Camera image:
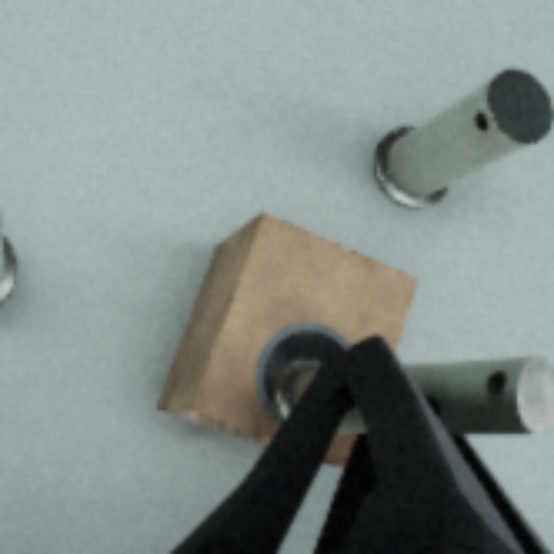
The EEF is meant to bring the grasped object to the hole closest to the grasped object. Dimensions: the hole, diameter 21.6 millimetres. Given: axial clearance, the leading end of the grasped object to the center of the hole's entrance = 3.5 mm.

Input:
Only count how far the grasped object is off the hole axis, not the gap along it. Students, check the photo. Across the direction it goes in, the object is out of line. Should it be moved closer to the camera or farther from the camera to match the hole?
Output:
Farther

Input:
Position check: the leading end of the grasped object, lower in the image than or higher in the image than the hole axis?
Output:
lower

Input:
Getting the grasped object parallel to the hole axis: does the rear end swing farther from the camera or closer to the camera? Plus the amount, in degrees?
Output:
closer, 21 degrees

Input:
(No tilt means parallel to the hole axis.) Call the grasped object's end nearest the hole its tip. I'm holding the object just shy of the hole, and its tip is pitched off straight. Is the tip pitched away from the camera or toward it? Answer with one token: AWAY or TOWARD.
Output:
TOWARD

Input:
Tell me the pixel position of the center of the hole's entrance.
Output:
x=309, y=378

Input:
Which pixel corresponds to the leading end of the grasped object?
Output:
x=303, y=400

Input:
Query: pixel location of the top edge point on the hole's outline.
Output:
x=308, y=330

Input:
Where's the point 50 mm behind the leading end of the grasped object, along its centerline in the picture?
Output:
x=482, y=397

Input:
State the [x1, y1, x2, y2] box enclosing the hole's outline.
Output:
[263, 331, 353, 425]

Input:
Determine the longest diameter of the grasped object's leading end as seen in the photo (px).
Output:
83 px

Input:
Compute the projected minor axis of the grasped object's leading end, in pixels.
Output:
64 px

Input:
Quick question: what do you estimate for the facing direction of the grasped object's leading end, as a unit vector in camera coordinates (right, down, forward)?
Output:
[-0.61, 0.15, 0.78]

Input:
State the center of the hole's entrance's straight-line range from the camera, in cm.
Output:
19.6 cm

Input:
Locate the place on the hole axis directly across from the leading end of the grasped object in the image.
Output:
x=314, y=377

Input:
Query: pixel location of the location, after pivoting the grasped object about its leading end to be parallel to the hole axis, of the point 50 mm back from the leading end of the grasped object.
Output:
x=399, y=401

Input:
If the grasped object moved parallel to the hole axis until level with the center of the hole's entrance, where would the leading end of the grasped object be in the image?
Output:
x=298, y=400
